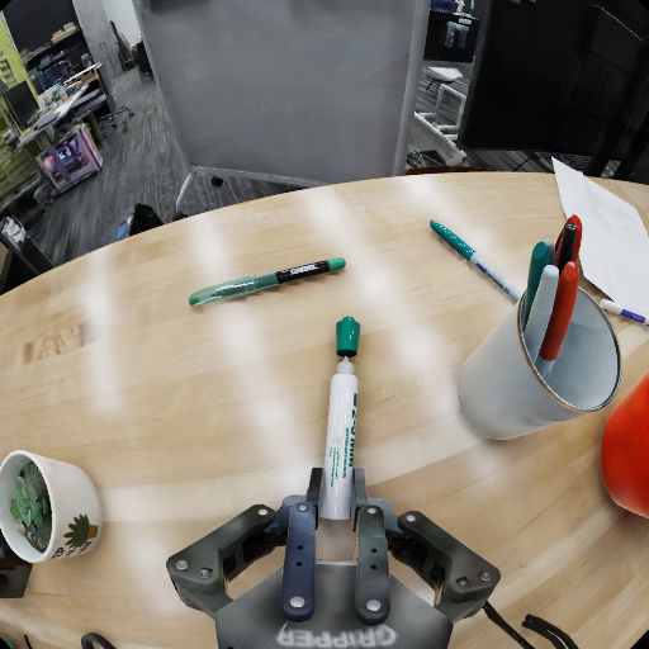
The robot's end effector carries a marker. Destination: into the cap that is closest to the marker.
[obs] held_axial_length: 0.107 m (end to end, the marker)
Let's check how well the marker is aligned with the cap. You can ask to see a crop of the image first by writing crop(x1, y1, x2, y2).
crop(280, 330, 410, 460)
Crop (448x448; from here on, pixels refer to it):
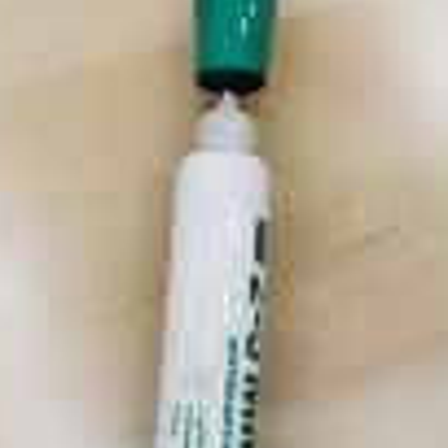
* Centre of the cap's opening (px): (230, 81)
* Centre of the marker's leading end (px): (228, 92)
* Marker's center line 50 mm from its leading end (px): (213, 342)
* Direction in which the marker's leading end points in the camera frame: [0.08, -0.88, 0.47]
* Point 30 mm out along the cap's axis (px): (222, 226)
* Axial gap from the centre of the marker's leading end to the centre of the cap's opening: 2.7 mm
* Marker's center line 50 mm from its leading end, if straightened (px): (212, 342)
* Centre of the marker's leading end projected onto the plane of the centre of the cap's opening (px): (229, 79)
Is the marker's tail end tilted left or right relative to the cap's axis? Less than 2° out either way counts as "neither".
neither
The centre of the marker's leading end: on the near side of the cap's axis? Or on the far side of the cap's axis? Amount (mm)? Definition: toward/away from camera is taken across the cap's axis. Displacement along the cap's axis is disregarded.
Hard to tell from this view: probably between 5.0 mm to the near side and 6.0 mm to the far side. A closer look or another angle would help.
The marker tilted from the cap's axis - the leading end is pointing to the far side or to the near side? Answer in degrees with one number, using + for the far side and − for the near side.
0
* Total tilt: 0°
